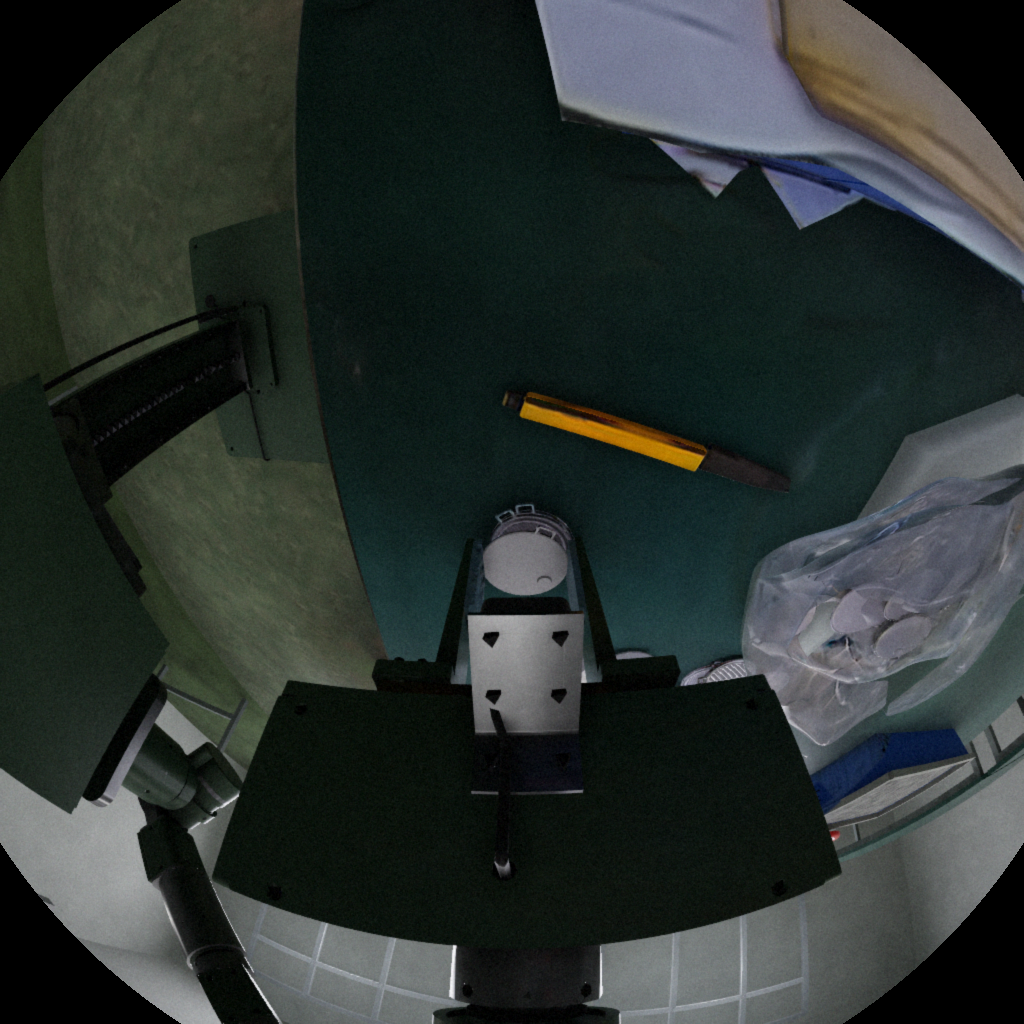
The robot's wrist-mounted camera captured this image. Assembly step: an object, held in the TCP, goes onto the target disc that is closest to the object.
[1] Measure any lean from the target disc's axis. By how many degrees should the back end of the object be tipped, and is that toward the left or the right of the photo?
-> 5°, toward the left.
